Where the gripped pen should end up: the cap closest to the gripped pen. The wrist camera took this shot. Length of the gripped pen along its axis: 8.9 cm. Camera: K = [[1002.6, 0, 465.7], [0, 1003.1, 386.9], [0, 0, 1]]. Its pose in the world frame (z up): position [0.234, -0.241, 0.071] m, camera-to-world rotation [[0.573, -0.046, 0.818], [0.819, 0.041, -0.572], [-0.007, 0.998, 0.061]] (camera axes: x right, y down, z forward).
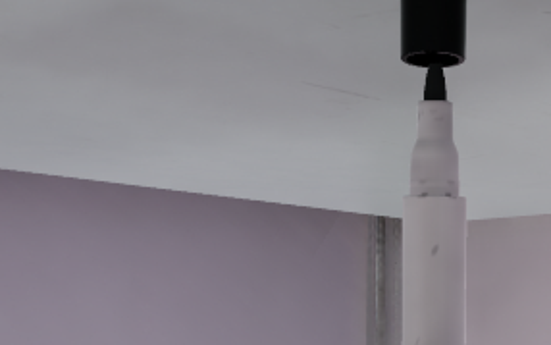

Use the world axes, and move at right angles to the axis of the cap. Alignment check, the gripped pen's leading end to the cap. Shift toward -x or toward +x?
+x

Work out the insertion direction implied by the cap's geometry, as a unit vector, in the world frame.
[0.00, 0.00, -1.00]

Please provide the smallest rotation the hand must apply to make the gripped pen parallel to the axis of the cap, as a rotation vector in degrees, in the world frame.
[-4, -5, 0]

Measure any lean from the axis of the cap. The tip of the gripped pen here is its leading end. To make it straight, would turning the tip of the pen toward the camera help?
No

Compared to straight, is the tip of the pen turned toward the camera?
Yes

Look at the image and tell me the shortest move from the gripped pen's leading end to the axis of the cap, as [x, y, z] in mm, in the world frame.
[2.2, -2.0, 0.0]

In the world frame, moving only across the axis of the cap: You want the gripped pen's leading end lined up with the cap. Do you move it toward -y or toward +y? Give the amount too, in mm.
2.0 mm -y
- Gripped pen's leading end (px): (435, 62)
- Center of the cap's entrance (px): (433, 59)
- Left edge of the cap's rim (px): (406, 59)
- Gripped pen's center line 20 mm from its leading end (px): (434, 209)
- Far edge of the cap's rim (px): (433, 66)
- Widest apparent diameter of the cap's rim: 52 px
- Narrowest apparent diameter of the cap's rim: 14 px
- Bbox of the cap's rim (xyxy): [406, 52, 459, 66]
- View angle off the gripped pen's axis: 81 deg
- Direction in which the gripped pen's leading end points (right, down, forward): [0.01, -0.99, -0.16]
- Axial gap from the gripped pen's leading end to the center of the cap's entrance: 1.2 mm
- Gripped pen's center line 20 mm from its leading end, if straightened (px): (434, 209)
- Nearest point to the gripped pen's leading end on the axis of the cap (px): (433, 68)
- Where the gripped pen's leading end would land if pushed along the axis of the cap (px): (435, 54)
